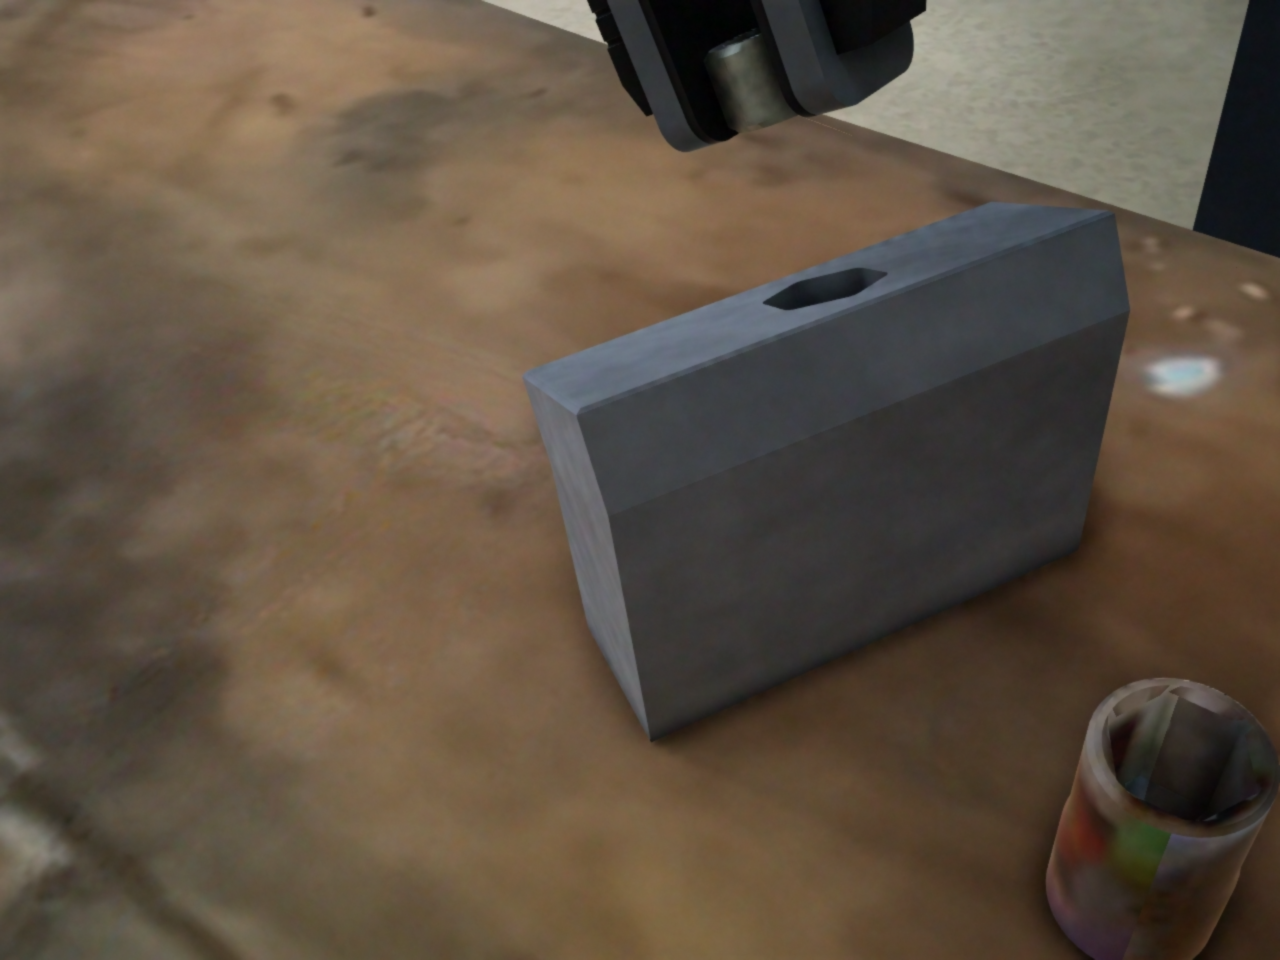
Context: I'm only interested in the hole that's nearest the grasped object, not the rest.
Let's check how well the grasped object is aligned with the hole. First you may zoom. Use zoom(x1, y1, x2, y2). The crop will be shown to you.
zoom(620, 60, 930, 370)
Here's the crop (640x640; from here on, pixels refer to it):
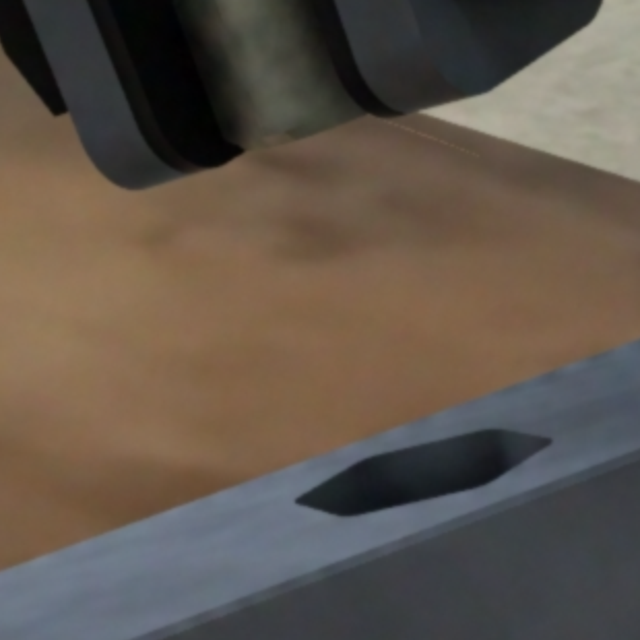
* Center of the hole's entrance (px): (422, 471)
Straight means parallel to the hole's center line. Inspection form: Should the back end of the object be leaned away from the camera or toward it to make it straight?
The back end should be leaned 2° away from the camera.
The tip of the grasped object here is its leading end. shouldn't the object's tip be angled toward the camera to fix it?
yes
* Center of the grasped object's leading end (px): (349, 104)
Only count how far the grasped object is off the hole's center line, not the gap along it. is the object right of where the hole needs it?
yes
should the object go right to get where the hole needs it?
no
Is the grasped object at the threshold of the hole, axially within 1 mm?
No
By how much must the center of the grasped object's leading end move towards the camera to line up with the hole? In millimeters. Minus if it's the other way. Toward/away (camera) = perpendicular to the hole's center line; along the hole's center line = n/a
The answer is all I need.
+1
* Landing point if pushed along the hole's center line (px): (435, 463)
